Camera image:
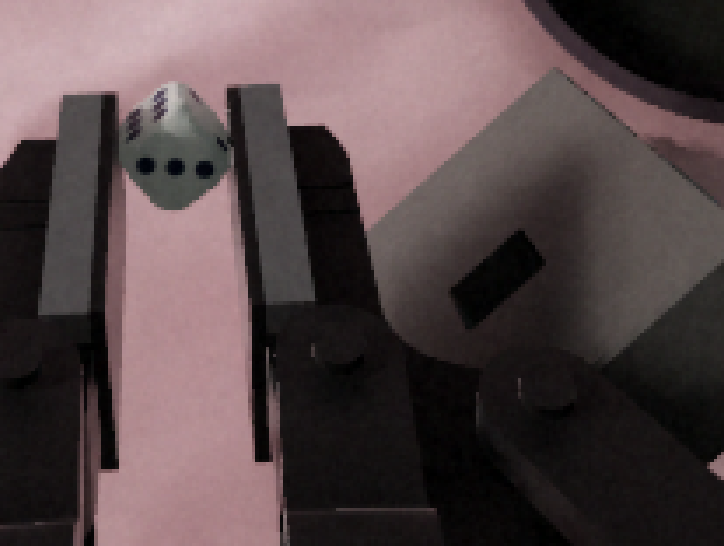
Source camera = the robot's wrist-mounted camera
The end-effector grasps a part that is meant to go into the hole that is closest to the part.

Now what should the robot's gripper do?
Swing the part's back end 10 deg away from the camera, pivoting on its leading end. Twist it 7 deg counterclockwise, as seen from its back end. Move the part 18.9 mm right and 5.3 mm towards the camera. Then guide it straight in.

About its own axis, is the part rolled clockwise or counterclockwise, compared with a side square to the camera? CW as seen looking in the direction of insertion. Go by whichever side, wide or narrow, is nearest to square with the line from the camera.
Clockwise
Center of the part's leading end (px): (201, 176)
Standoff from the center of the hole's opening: 32.1 mm
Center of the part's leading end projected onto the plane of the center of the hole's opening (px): (371, 373)
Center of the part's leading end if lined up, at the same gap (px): (322, 78)
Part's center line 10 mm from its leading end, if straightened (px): (149, 114)
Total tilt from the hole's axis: 10 deg
